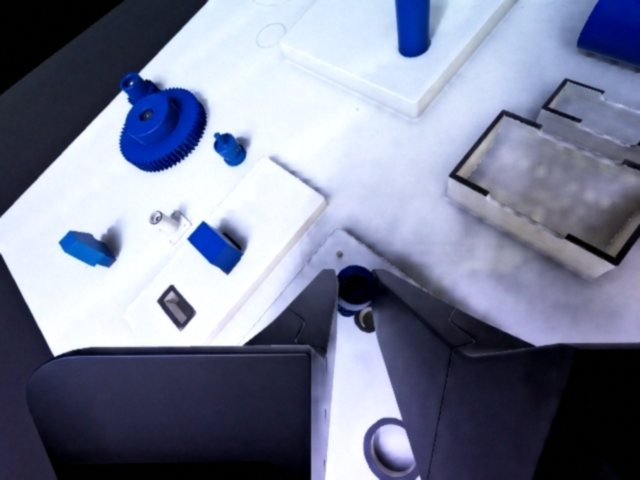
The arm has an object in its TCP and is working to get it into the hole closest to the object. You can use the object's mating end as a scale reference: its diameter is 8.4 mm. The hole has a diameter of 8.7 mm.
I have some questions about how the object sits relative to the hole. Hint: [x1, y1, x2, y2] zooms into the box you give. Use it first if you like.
[300, 240, 420, 360]
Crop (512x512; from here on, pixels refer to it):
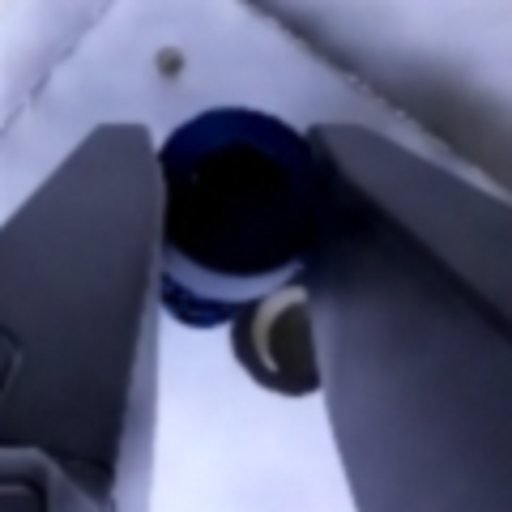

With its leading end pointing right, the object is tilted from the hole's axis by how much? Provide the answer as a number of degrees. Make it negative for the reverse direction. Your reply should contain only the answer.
-17.1

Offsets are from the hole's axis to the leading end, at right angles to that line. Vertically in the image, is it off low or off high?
High

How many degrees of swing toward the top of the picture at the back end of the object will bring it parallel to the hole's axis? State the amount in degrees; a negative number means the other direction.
-3.1

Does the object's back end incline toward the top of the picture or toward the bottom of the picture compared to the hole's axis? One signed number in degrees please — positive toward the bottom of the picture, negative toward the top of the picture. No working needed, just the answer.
-3.1

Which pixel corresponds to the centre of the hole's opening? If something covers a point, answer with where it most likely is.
(294,330)

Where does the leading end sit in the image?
(199,284)

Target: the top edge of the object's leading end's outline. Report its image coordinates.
(198,238)

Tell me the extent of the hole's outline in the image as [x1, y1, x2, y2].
[251, 285, 338, 375]

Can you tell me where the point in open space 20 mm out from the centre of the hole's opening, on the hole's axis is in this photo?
(260,300)

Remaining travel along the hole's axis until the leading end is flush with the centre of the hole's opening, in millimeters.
Hard to tell when looking along the axis: about 11 to 26 mm. A look from the side would help.

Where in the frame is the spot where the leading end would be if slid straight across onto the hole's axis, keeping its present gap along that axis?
(262,301)

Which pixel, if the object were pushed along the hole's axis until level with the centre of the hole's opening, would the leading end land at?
(239,313)

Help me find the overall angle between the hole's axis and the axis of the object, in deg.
17.4 deg
